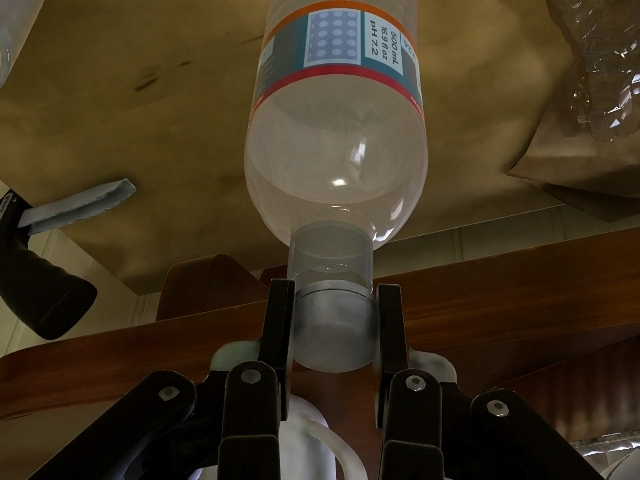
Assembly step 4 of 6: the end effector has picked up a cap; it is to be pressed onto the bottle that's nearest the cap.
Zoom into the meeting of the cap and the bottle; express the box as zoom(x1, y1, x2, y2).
zoom(240, 210, 420, 390)
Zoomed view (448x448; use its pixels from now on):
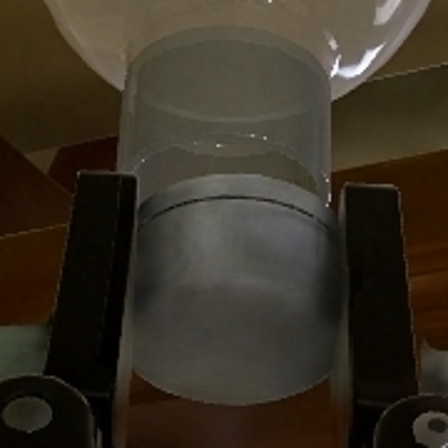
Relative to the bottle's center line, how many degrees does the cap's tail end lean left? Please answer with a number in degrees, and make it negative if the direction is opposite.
-1
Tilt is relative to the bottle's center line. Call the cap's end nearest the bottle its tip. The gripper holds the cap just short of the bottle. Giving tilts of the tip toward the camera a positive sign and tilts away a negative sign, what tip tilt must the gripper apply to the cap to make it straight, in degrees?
+6°
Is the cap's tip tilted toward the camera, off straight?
No.
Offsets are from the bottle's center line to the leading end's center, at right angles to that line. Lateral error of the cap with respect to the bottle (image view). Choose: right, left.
Right
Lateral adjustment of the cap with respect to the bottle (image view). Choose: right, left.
Left
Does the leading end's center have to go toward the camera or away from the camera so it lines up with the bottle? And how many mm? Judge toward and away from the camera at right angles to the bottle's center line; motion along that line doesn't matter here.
2.6 mm toward
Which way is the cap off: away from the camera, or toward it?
away
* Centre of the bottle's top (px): (222,195)
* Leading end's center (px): (234,241)
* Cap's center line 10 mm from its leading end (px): (233,310)
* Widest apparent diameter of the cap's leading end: 222 px
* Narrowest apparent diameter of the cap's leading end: 134 px
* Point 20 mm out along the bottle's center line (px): (215,344)
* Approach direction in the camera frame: [0.05, -0.80, 0.60]
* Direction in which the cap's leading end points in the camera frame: [0.03, -0.73, 0.69]
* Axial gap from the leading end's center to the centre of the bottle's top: 4.7 mm
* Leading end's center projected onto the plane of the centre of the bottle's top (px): (235,208)
